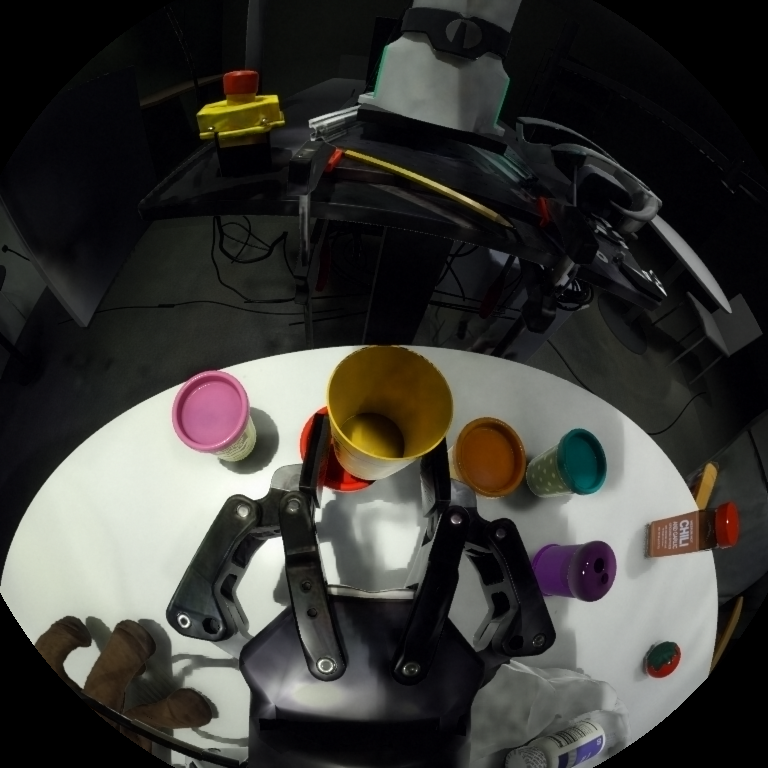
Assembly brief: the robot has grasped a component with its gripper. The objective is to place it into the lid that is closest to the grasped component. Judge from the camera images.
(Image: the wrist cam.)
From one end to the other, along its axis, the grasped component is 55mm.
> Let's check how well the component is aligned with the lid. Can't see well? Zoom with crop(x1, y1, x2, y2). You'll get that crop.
crop(270, 350, 480, 560)
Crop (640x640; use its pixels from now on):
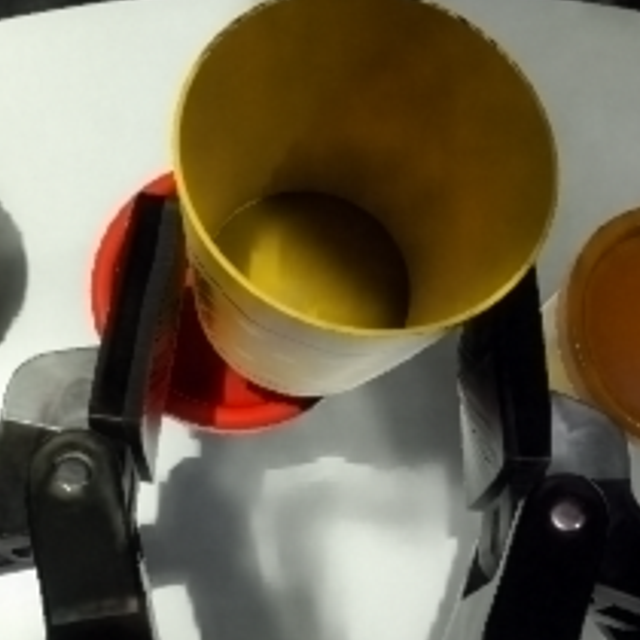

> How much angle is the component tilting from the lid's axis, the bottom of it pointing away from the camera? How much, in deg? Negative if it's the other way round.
-3

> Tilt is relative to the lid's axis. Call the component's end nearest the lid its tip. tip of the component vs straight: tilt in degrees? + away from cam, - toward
-3°

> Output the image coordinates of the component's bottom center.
(304, 291)

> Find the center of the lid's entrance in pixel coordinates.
(233, 287)

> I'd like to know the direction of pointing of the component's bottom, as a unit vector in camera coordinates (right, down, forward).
[-0.19, 0.49, 0.85]

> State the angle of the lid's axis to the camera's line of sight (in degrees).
16

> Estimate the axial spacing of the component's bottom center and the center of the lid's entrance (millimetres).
8.9

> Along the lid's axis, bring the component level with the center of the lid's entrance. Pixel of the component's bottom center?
(298, 304)
